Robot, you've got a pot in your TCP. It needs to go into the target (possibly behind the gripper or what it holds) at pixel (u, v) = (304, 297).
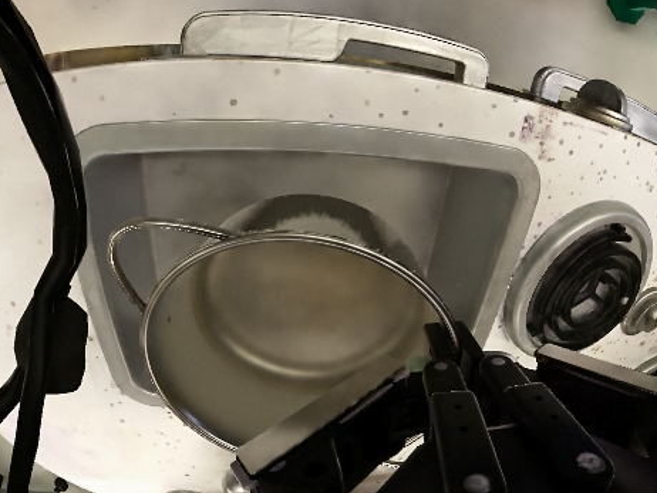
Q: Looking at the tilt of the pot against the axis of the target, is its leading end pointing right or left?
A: Right

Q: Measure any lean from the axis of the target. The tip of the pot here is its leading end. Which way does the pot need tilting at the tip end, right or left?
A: Left

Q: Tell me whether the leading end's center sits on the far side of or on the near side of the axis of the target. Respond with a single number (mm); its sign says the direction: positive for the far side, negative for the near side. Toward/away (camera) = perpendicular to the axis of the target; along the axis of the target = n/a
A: -7

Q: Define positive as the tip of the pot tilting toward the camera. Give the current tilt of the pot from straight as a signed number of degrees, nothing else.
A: -3

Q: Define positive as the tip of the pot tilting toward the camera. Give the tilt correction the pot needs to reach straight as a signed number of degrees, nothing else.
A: 3

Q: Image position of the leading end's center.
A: [309, 296]

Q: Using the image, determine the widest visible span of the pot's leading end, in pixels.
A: 198

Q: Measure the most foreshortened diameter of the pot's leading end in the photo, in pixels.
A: 165

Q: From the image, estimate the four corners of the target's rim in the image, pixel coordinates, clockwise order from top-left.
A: [77, 156], [526, 175], [453, 381], [137, 395]

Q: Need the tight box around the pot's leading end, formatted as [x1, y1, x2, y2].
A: [212, 202, 410, 367]

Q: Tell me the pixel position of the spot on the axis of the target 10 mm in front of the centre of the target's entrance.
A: [305, 308]

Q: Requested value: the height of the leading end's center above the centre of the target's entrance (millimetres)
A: 9

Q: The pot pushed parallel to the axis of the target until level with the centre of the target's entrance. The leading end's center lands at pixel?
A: [307, 286]

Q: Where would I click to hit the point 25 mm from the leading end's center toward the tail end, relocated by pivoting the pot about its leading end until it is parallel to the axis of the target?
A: [314, 327]
